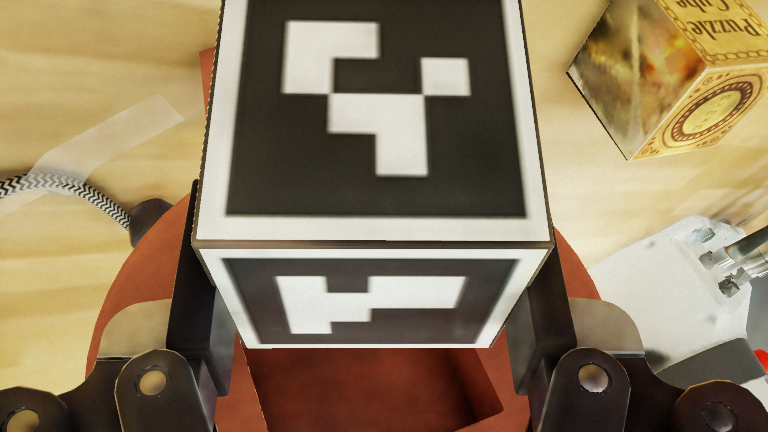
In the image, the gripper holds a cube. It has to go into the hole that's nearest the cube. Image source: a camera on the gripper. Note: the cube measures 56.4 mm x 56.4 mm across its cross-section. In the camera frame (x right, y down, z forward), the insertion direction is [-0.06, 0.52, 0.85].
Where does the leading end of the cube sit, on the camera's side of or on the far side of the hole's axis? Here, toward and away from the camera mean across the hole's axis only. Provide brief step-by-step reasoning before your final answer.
Leading end at (368, 236), hole at (359, 348)
Gap along the axis ≈ 30.4 mm
Pushed straight in, it lands at (364, 289)
Its miss has a component of 58.6 px away from the camera
Scale that way ≈ 3.38 px/mm
Offset = 58.6 / 3.38 = 17.3 mm
Final answer: Far side

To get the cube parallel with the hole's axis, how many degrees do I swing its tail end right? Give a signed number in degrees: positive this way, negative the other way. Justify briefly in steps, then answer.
Leading end at (368, 236)
50 mm back along its center line: (372, 117)
If it were straight, that would be at (379, 101)
The difference has a component of 5.3 px left
At about 5.51 px/mm, that's 5.3 / 5.51 = 1.0 mm
Its tail end leans asin(1.0 / 50) = 1° that way, so its leading end points right
Final answer: 1

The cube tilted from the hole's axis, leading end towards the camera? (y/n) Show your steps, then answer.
Leading end at (368, 236)
50 mm back along its center line: (372, 117)
If it were straight, that would be at (379, 101)
The difference has a component of 16.7 px towards the camera
At about 4.26 px/mm, that's 16.7 / 4.26 = 3.9 mm
Its tail end leans asin(3.9 / 50) = 4° that way, so its leading end points away from the camera
Final answer: No

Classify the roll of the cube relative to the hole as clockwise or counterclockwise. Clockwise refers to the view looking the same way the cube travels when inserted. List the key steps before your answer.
Across its leading end, its midline runs from (252, 235) to (483, 236)
Matched to the hole, that would run from (257, 274) to (472, 200)
So it's rolled about 21° clockwise
Final answer: Clockwise

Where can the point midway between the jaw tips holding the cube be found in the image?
(370, 194)

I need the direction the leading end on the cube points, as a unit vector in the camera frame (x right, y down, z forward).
[-0.04, 0.45, 0.89]
